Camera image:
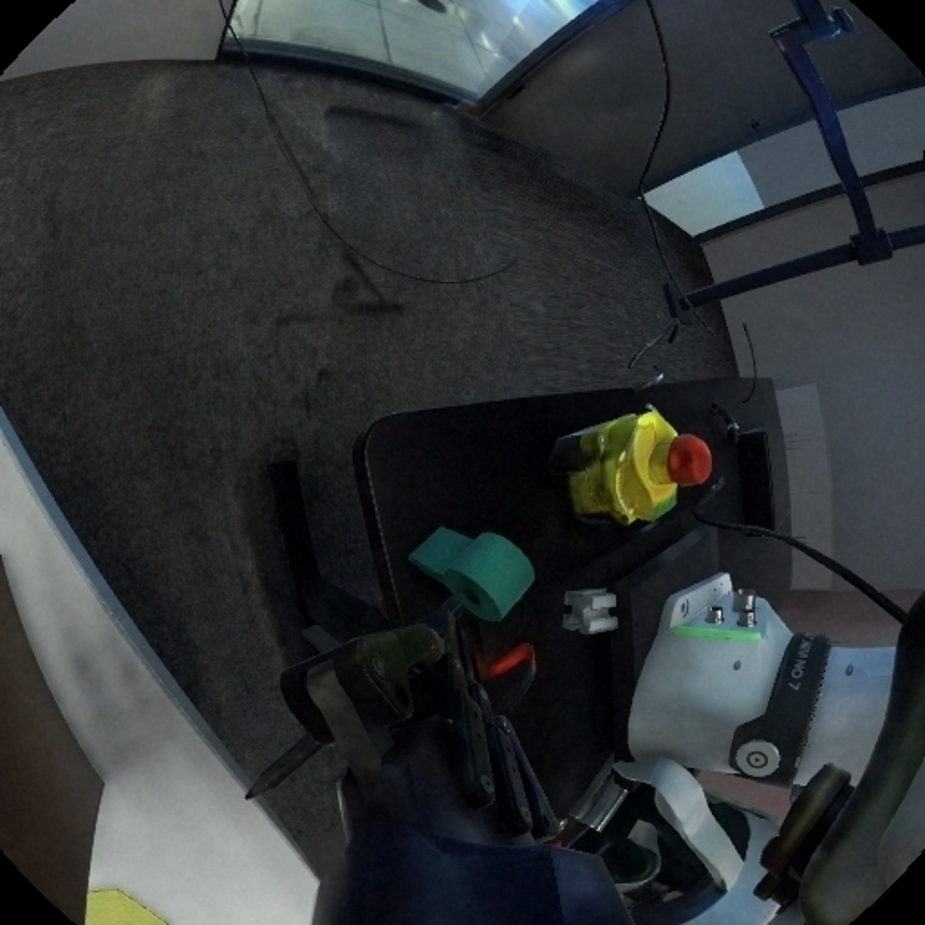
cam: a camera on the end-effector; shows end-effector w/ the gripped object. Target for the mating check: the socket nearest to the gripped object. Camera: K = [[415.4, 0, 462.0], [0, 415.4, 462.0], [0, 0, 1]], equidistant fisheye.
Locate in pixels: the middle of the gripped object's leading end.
[457, 603]

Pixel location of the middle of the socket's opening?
[471, 596]

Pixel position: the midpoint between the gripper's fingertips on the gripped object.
[437, 628]

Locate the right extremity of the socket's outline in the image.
[480, 604]

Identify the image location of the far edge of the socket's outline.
[468, 599]

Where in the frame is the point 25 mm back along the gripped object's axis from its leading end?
[423, 638]

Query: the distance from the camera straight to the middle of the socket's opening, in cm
21.2 cm

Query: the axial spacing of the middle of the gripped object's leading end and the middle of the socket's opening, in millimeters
7.7

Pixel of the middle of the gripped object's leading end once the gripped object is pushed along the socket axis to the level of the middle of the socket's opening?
[467, 593]

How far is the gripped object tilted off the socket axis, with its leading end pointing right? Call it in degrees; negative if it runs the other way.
0

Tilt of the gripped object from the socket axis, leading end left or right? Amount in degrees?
0°

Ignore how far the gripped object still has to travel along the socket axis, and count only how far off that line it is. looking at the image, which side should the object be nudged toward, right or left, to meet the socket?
right

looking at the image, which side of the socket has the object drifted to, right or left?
left

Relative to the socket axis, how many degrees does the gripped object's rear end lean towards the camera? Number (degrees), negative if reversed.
-1

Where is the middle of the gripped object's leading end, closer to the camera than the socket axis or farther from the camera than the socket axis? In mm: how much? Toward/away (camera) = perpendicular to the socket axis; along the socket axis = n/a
Can't tell exactly from this view: somewhere between 8.0 mm closer and 4.0 mm farther. A closer look or another angle would help.

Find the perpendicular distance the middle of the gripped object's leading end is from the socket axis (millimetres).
2.5
